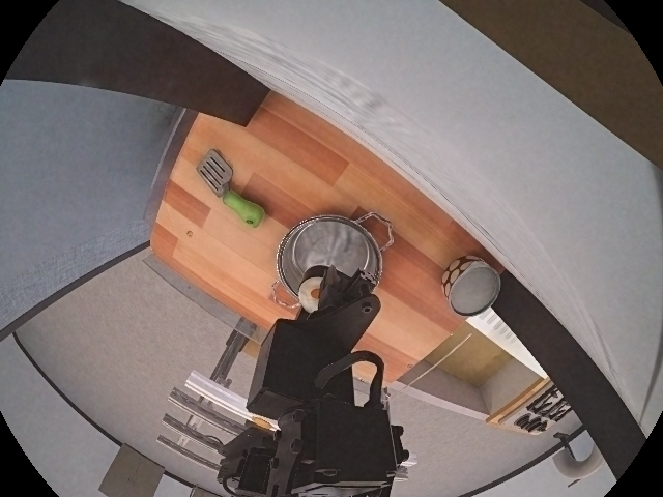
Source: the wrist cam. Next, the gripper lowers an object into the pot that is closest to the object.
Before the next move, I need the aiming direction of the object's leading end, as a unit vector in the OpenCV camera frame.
[0.07, -0.39, 0.92]

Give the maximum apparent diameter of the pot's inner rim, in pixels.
104 px

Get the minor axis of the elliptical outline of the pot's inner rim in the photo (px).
92 px

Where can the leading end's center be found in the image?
(325, 282)

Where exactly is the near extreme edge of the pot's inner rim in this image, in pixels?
(337, 217)

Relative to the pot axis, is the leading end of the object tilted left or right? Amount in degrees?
0 degrees

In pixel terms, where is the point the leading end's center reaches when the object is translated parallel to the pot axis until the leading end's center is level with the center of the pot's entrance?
(327, 267)

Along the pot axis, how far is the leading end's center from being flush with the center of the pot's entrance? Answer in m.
0.026 m

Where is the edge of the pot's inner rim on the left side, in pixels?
(277, 259)

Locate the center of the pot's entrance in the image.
(328, 267)

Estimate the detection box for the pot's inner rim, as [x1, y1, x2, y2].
[277, 217, 380, 310]

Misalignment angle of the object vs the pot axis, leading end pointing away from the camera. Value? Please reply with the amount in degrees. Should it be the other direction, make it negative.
-1

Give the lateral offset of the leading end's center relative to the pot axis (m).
0.001 m
